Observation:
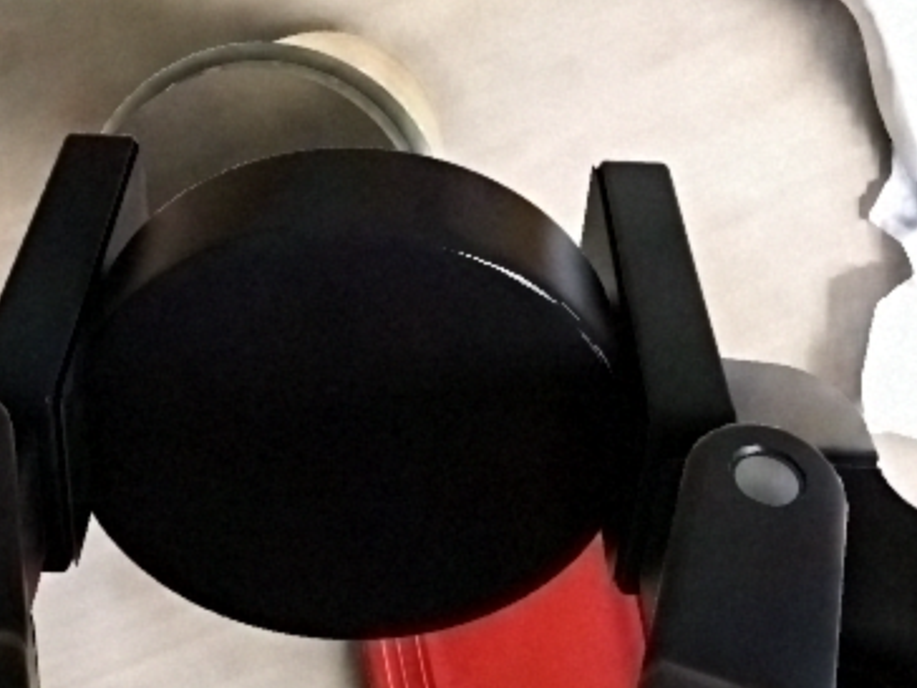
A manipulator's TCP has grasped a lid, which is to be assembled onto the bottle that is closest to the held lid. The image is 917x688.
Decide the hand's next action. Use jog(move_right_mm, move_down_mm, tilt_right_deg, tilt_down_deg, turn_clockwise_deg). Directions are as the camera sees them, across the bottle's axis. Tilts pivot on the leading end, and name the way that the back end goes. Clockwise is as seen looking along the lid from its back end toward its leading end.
jog(-16.5, -3.0, -2, -28, 0)
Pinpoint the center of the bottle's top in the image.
(249, 245)
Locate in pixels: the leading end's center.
(354, 363)
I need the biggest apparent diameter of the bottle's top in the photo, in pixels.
358 px
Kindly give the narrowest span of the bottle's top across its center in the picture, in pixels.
347 px
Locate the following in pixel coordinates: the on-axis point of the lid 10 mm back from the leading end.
(350, 443)
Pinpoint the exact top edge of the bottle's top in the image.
(249, 66)
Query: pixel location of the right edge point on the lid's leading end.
(617, 360)
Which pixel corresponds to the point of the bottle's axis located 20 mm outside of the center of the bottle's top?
(222, 280)
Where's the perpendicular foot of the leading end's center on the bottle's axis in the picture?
(182, 330)
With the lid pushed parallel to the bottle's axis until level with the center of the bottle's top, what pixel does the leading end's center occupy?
(379, 270)
